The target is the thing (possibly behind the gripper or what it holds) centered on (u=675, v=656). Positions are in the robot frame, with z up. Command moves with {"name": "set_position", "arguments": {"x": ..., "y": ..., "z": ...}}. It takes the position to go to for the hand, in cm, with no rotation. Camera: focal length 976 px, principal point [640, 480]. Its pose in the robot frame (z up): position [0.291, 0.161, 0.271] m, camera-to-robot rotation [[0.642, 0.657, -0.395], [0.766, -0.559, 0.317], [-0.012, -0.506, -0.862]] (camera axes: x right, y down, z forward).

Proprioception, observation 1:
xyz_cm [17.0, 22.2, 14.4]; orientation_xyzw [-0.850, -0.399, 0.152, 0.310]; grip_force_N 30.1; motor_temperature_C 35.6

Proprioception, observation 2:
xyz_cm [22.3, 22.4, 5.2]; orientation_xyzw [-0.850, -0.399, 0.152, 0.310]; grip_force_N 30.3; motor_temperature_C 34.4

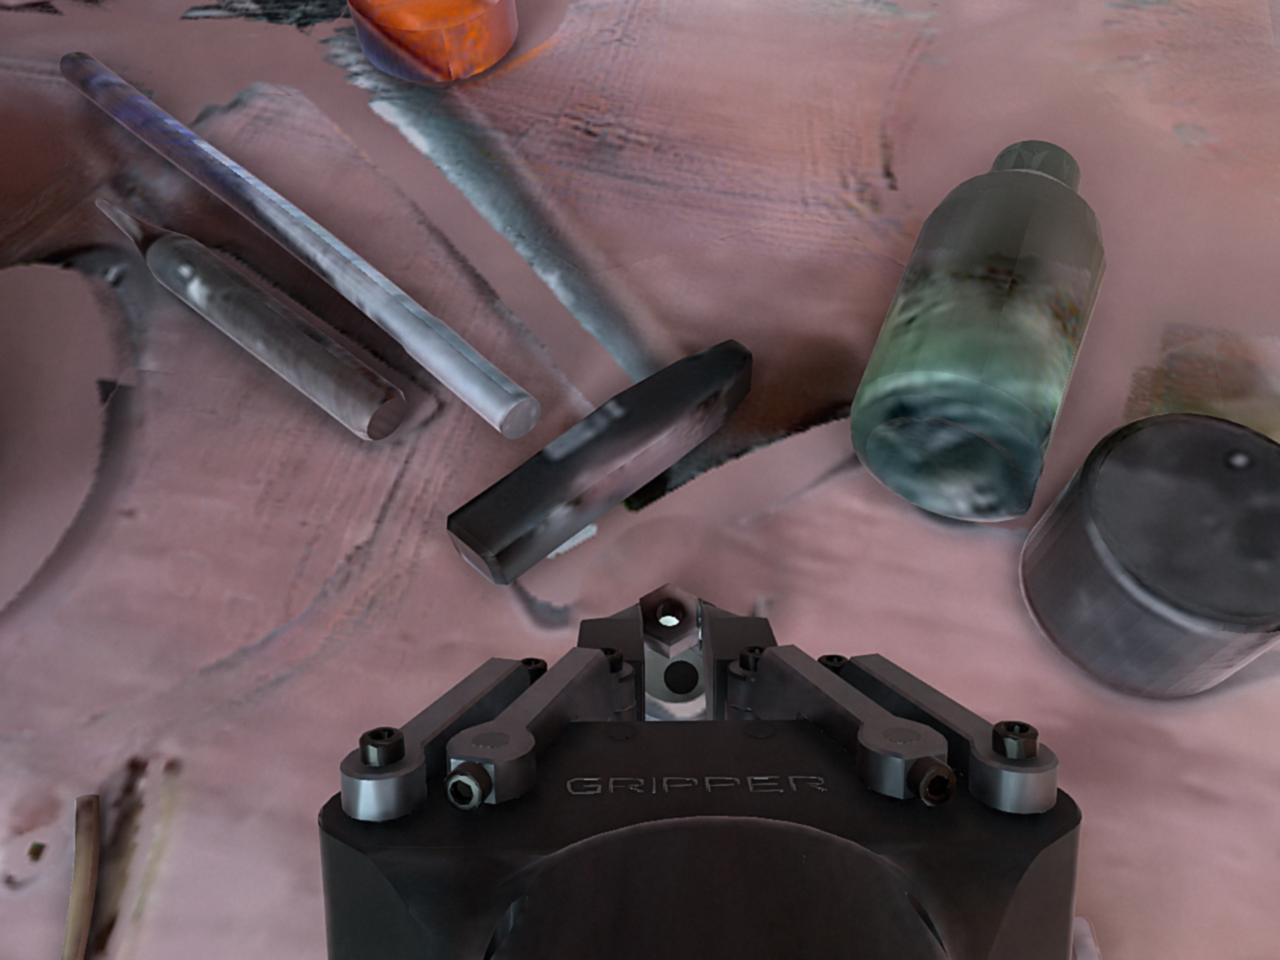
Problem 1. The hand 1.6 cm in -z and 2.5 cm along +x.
{"name": "set_position", "arguments": {"x": 24.8, "y": 22.4, "z": 3.6}}
